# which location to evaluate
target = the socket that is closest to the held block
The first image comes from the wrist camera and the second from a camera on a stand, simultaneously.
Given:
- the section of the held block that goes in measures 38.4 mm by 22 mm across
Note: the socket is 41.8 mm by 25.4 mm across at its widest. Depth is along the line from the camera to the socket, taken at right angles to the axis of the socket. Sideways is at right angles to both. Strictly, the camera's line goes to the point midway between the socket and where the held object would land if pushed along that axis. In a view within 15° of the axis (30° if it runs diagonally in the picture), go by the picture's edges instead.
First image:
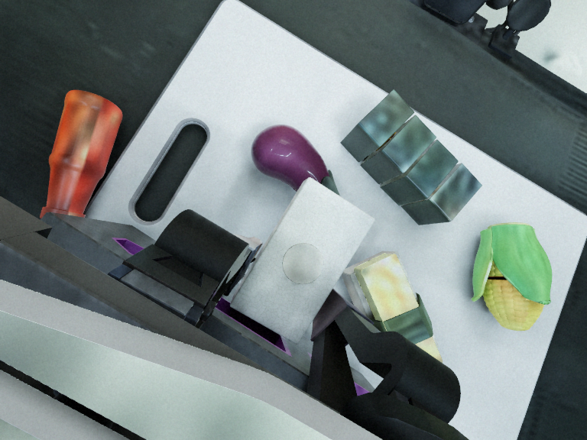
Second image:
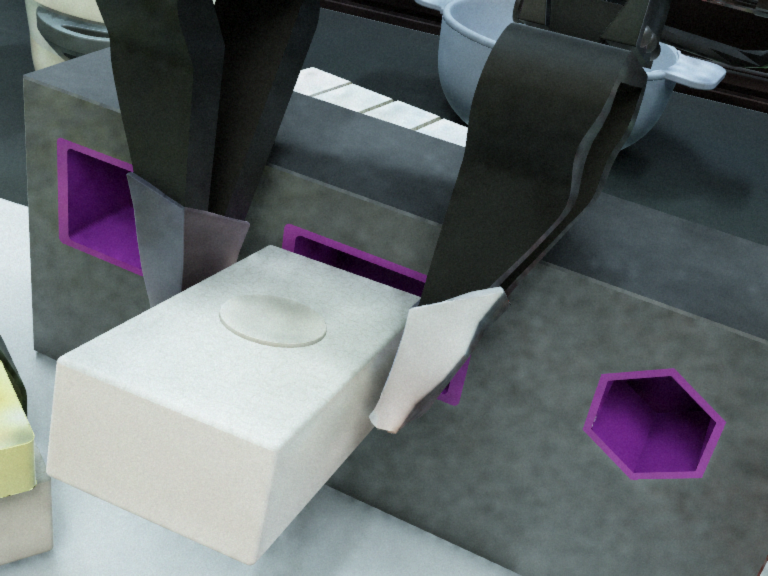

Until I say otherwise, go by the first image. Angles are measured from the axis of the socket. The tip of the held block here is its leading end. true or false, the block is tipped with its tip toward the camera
false
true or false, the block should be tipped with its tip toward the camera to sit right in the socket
true
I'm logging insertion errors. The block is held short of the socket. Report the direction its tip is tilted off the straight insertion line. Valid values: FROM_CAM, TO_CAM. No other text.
FROM_CAM
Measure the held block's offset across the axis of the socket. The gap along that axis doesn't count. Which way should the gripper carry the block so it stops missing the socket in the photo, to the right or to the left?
It should carry it to the left.
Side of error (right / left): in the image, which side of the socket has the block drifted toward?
Right
